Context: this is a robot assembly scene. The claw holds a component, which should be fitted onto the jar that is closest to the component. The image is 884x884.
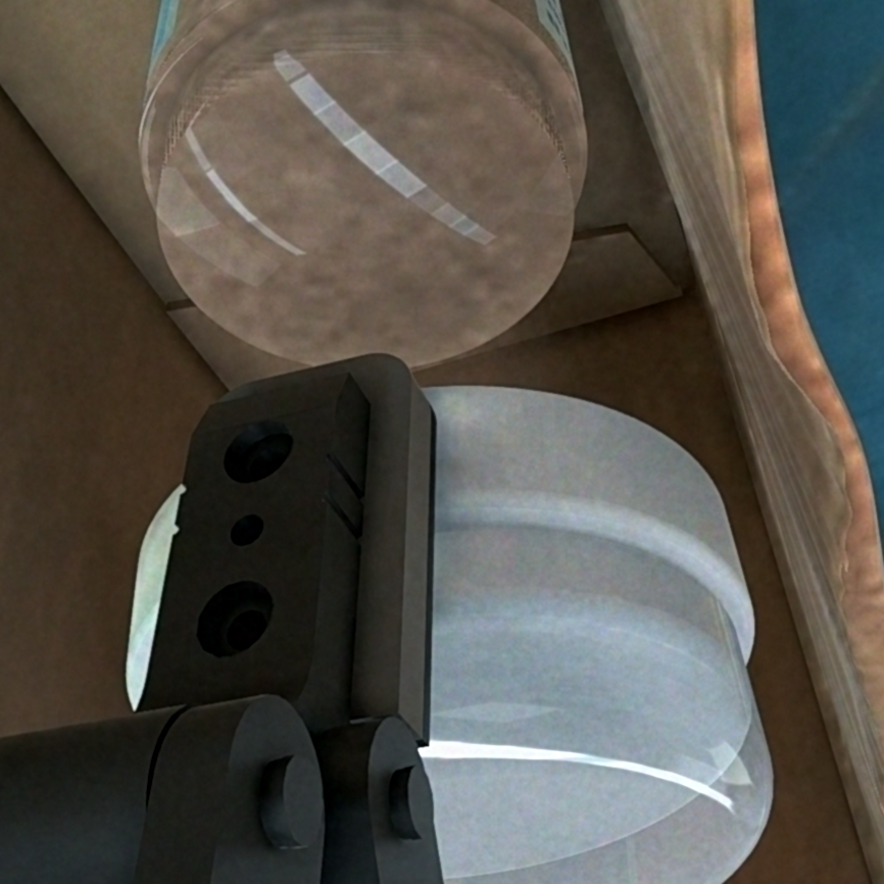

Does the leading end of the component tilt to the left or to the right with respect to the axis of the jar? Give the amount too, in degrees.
1° left

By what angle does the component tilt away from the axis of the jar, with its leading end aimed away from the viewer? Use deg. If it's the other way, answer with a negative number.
0

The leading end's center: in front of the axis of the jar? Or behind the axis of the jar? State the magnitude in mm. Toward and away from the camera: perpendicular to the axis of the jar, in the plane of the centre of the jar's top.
7 mm behind

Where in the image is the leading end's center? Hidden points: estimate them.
(440, 578)

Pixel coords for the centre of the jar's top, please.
(369, 233)

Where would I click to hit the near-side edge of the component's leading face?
(438, 384)

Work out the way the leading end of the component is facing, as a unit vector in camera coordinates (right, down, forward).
[-0.11, -0.73, 0.67]

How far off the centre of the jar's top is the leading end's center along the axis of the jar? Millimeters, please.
56 mm

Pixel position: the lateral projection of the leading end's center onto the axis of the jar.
(376, 549)

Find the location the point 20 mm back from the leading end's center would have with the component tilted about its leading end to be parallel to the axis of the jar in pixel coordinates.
(449, 732)

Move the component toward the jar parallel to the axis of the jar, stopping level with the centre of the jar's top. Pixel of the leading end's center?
(420, 266)
